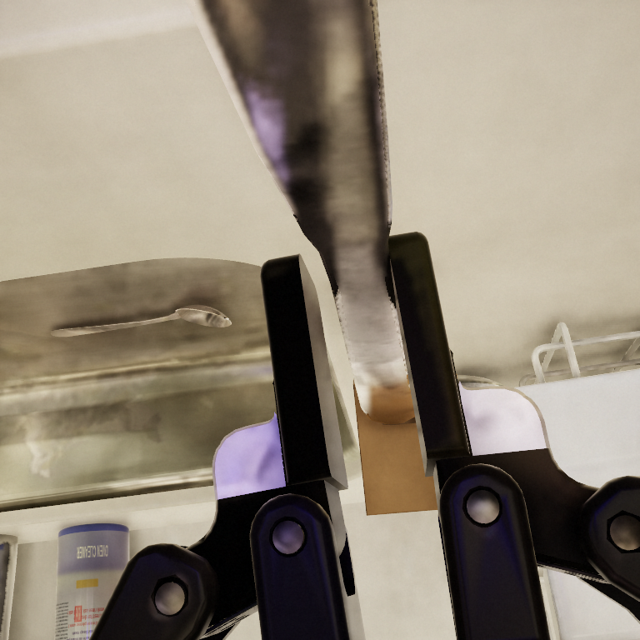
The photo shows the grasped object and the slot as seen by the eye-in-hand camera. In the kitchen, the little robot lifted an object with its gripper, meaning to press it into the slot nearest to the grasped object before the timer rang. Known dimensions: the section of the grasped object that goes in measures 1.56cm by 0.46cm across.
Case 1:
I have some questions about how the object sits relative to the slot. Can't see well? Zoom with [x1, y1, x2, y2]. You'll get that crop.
[260, 330, 510, 580]
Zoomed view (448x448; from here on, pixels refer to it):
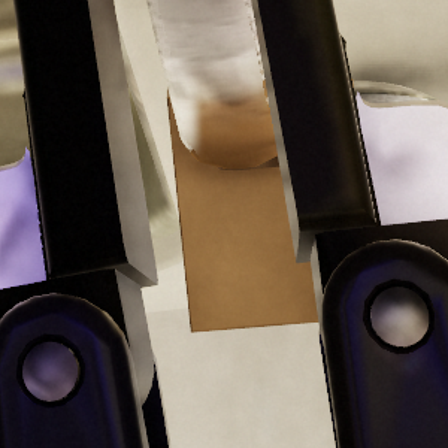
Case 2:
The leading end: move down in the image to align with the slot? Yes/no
no
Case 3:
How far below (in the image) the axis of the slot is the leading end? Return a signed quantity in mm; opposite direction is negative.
0.7
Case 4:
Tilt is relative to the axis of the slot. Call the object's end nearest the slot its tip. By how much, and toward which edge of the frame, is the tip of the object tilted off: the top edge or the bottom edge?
29° toward the bottom edge
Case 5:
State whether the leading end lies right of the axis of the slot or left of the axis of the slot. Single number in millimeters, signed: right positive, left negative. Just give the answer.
-4.2
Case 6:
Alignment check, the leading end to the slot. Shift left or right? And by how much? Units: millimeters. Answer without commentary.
4.2 mm right
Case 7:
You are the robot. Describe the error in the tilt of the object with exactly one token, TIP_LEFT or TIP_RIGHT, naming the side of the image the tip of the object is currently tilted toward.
TIP_RIGHT
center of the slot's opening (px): x=264, y=149
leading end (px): x=240, y=159
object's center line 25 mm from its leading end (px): x=229, y=116
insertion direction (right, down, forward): [0.05, -0.12, 0.99]
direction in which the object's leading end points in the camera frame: [0.15, 0.37, 0.92]
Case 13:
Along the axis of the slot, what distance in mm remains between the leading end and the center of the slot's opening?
Can't tell exactly from nearly end-on: about 0 to 22 mm. A side view would help.
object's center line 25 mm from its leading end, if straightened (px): x=247, y=202
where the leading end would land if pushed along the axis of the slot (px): x=239, y=153
